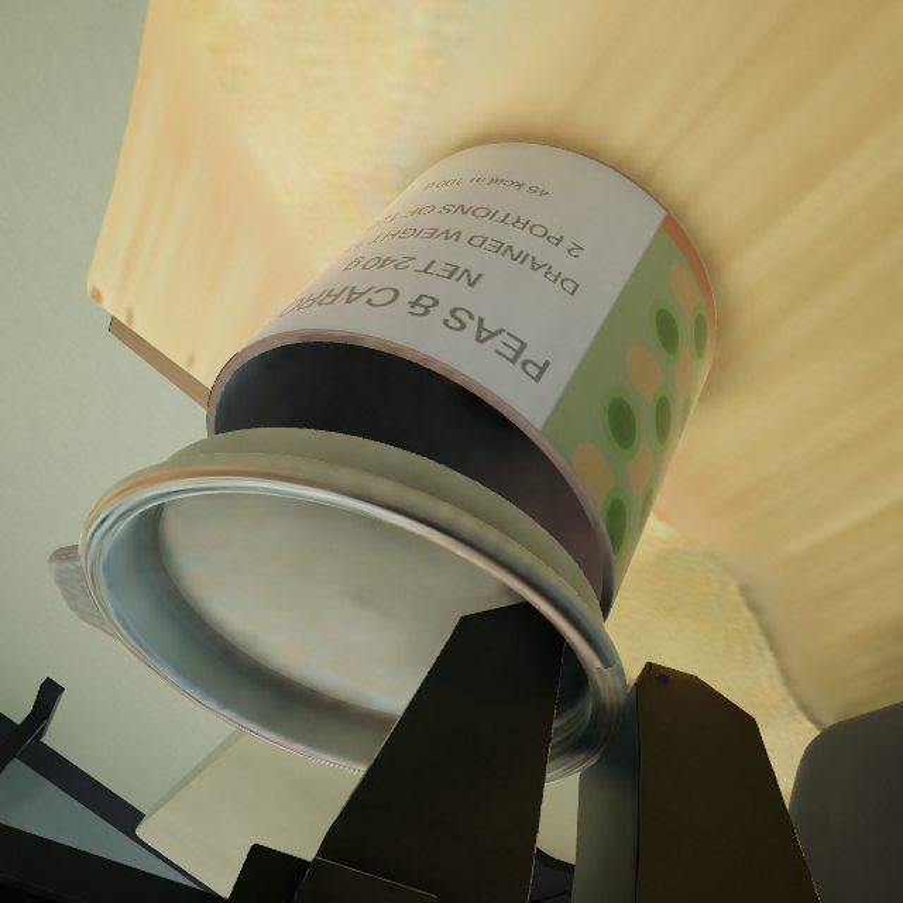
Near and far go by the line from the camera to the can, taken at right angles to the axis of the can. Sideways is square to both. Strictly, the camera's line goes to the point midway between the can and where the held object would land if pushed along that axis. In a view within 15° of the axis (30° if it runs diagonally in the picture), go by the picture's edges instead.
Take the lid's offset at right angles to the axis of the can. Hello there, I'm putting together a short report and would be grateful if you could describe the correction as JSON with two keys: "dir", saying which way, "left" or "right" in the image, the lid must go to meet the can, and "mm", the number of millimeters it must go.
{"dir": "left", "mm": 2}
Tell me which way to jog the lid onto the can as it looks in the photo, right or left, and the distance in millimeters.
Left, 2 millimeters
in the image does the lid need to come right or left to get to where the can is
left
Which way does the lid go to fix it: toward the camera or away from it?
Away from the camera, 6 mm.
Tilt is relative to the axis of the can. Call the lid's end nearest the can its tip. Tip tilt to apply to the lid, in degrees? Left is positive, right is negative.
-11°
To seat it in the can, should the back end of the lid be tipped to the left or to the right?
left
